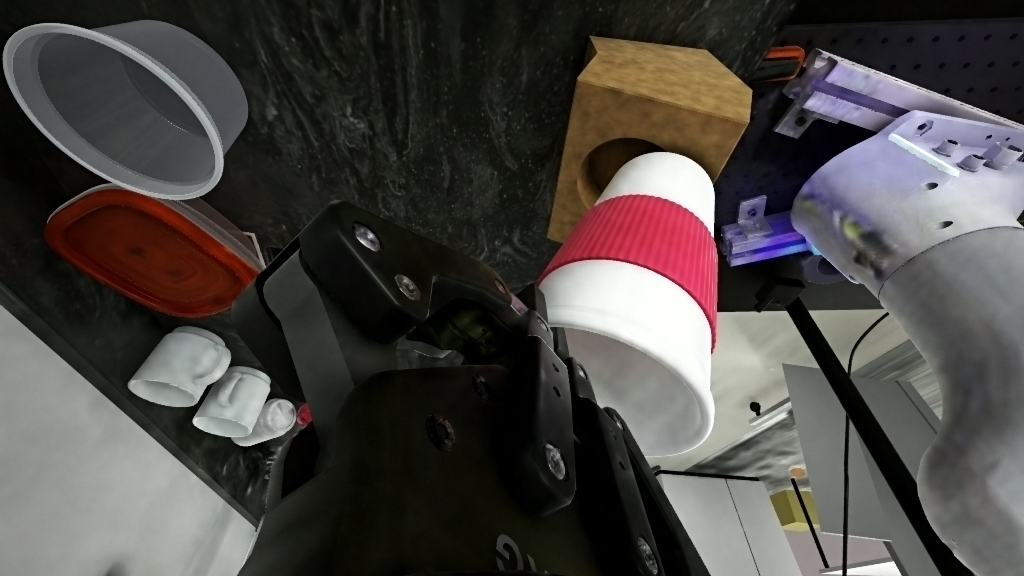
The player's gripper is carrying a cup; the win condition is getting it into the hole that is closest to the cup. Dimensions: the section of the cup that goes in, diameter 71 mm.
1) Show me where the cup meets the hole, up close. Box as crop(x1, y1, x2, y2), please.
crop(530, 80, 900, 450)
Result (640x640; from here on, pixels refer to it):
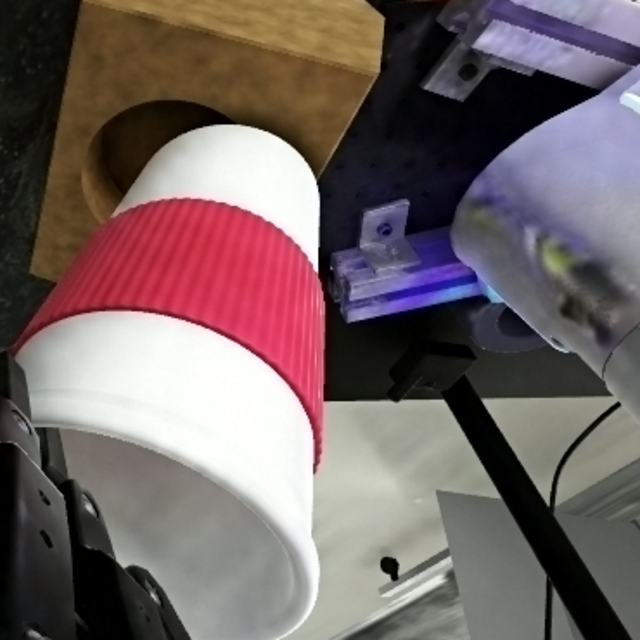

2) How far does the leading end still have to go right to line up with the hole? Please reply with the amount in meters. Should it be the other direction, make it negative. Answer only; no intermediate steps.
-0.022

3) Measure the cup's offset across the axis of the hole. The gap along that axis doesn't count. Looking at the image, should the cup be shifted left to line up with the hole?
Yes

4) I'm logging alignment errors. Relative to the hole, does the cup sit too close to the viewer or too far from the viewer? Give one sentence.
It sits too close to the viewer.

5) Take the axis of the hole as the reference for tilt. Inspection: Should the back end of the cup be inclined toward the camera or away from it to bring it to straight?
The back end should be inclined 3° away from the camera.

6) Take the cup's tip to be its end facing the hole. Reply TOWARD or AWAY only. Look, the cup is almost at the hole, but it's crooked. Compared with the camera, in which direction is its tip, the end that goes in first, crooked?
AWAY

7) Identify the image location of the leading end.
[222, 205]

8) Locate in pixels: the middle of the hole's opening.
[168, 186]

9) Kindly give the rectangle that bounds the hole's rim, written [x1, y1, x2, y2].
[81, 99, 265, 258]

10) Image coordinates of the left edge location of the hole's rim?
[83, 161]

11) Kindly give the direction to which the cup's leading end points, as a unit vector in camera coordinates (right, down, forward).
[0.42, -0.66, 0.63]

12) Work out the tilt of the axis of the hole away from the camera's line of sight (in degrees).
34

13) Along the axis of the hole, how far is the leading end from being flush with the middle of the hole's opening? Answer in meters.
0.008 m

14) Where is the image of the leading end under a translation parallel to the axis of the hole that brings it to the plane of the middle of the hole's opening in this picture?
[226, 194]

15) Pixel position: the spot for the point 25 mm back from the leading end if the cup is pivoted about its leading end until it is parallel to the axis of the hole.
[210, 243]

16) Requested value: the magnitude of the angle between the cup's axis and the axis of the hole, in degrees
3
